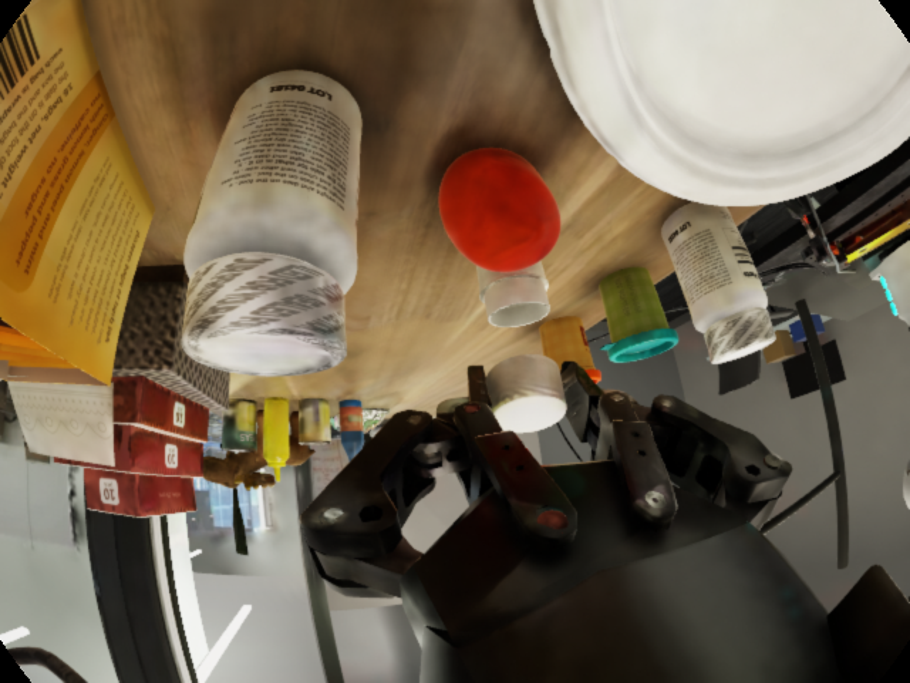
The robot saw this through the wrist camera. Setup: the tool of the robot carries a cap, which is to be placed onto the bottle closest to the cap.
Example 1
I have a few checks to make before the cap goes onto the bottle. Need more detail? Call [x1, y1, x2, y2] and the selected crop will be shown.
[390, 290, 590, 490]
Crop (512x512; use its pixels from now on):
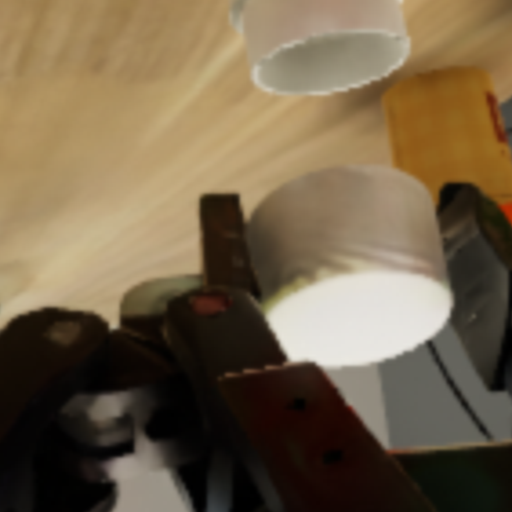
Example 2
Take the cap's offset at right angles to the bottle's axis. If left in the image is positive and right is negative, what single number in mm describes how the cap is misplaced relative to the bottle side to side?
+3.2 mm
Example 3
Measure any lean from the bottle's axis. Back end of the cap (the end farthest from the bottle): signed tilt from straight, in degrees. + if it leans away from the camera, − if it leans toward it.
-21°
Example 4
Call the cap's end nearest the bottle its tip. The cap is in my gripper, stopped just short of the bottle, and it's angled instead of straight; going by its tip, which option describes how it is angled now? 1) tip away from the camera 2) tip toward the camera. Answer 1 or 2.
1
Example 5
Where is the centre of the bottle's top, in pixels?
(330, 65)
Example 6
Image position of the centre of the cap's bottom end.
(340, 223)
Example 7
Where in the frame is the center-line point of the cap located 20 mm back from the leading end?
(357, 325)
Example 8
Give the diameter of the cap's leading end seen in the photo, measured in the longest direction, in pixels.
189 px
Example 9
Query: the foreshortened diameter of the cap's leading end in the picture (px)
106 px
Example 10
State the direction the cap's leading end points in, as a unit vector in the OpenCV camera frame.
[-0.03, -0.76, 0.64]
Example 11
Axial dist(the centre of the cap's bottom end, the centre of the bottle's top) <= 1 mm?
no
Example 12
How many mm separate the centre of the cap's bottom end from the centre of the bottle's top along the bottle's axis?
28.8 mm
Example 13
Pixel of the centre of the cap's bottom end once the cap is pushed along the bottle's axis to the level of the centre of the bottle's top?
(313, 69)
